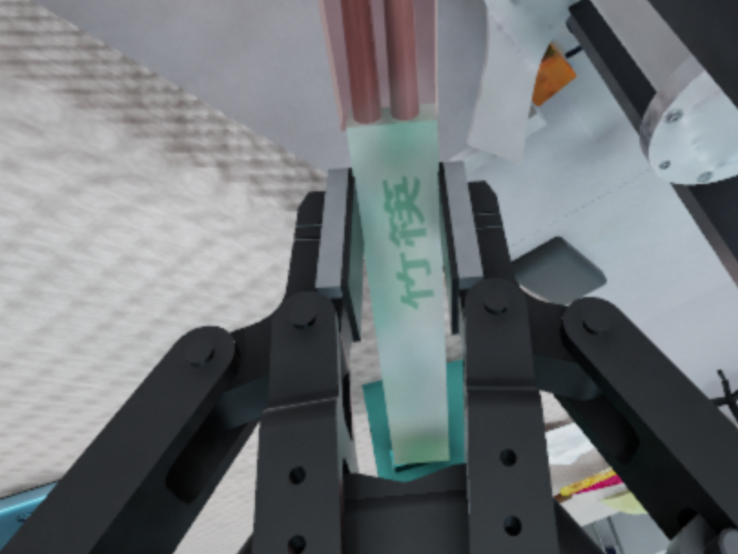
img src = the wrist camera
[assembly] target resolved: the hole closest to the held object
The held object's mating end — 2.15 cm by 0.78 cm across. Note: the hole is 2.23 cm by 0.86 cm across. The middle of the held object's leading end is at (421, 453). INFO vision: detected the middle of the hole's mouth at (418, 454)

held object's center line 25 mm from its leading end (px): (418, 419)
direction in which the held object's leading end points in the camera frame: [0.02, 0.79, 0.61]
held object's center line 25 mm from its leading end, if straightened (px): (419, 435)
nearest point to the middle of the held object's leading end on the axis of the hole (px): (418, 452)
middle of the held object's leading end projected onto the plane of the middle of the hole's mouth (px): (421, 454)
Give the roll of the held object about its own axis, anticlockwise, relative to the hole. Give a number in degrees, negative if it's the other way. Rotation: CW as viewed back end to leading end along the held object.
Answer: -10
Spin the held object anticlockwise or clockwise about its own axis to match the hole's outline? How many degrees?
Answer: 10 degrees anticlockwise
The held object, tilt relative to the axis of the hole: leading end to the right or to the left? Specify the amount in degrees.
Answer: 1 degree right
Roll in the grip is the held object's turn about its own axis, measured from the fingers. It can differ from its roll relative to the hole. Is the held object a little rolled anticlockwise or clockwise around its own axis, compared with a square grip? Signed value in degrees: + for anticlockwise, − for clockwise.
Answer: 0
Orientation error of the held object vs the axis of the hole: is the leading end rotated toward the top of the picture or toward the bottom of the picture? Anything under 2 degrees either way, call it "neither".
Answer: down
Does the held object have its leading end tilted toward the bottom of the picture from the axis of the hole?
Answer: yes
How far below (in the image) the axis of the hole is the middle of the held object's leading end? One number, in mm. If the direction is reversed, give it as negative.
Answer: 0
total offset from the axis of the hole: 1 mm
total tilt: 13 degrees
